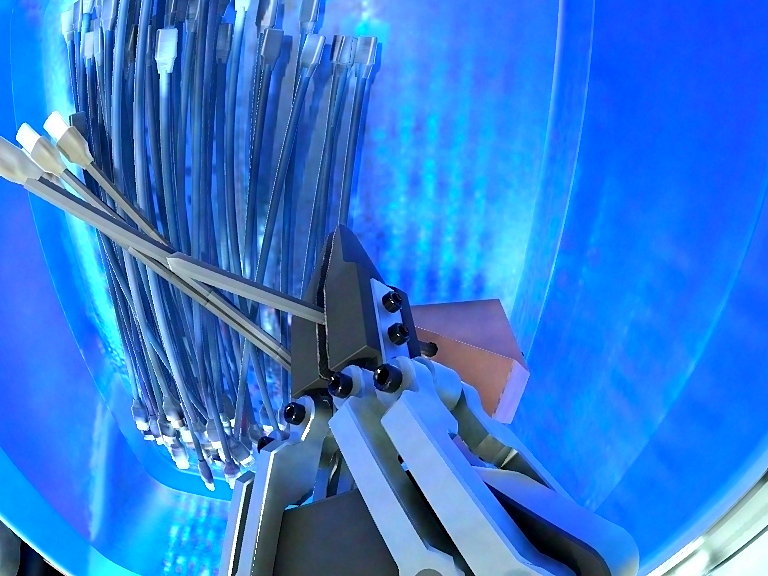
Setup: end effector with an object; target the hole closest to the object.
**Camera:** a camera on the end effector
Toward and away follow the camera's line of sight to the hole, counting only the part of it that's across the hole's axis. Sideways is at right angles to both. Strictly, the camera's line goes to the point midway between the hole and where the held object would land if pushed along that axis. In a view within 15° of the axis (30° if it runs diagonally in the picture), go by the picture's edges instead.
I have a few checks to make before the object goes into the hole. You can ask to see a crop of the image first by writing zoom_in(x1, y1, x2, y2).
zoom_in(380, 310, 480, 410)
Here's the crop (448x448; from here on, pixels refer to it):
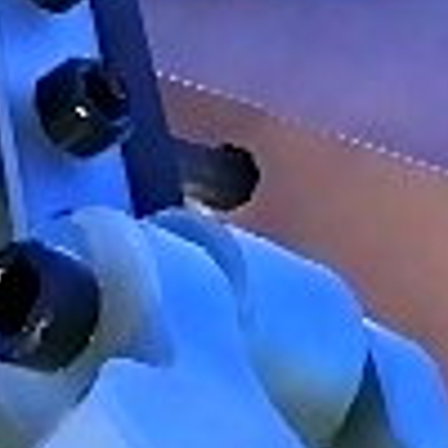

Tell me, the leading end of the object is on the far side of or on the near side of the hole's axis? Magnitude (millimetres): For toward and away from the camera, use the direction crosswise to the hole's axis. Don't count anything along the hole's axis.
2 mm to the far side

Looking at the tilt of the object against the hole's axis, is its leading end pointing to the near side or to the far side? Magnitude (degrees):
Can't tell exactly from this view: somewhere between 28° to the near side and 15° to the far side. A closer look or another angle would help.

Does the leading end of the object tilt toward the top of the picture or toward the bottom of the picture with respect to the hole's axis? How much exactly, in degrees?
Hard to tell from this view: somewhere between 40° up and 1° down. I'd look again from closer, or from another side.
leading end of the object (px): (201, 173)
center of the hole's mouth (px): (226, 177)
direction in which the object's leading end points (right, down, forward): [0.66, 0.30, 0.69]

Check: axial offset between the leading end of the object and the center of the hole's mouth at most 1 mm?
yes
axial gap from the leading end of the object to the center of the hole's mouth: 0 mm
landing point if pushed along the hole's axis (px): (202, 174)
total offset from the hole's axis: 2 mm
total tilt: 13°
